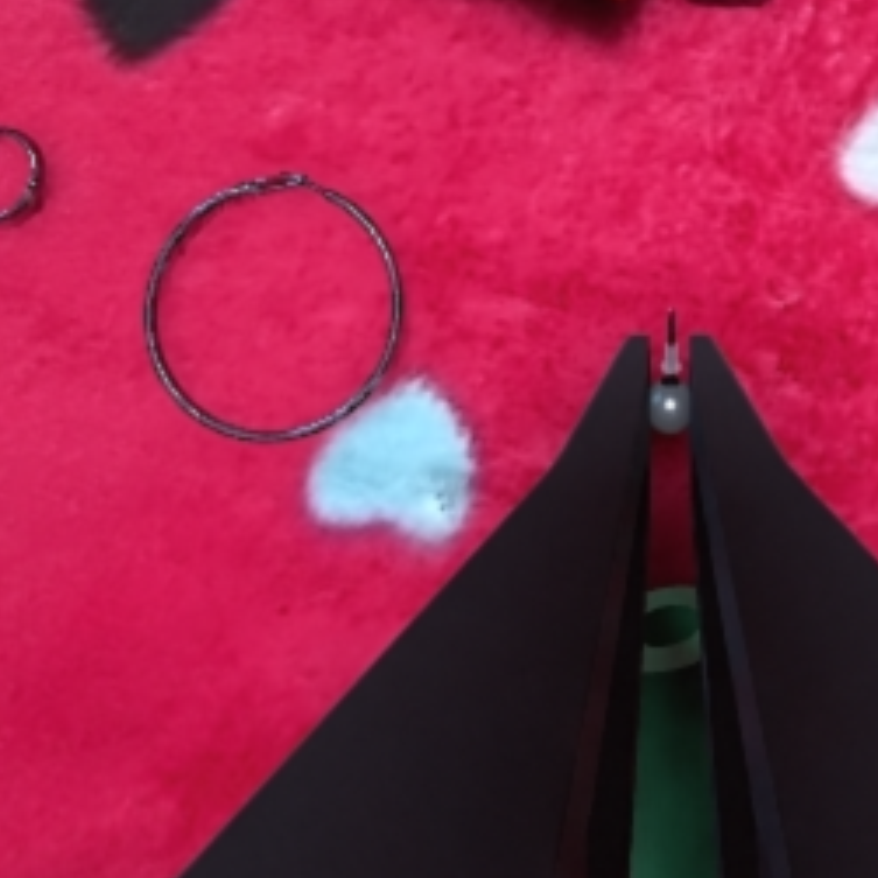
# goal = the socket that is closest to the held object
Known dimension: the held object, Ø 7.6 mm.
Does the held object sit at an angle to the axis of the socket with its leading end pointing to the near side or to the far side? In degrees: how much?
far side, 14.3°

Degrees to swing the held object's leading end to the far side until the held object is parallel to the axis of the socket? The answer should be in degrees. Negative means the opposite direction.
-14.3

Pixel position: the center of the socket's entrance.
[667, 625]

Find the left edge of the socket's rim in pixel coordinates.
[632, 631]

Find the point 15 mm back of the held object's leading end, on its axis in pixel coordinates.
[671, 330]

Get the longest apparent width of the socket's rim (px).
70 px

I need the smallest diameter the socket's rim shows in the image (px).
40 px

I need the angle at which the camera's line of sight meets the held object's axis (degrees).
59.3°

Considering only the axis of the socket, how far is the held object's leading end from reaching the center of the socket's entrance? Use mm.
25.8 mm

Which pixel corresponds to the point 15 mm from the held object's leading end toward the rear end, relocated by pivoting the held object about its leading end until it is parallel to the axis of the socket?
[654, 324]

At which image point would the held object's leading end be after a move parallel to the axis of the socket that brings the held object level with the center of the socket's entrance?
[696, 617]

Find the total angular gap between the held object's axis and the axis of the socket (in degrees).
16.5°
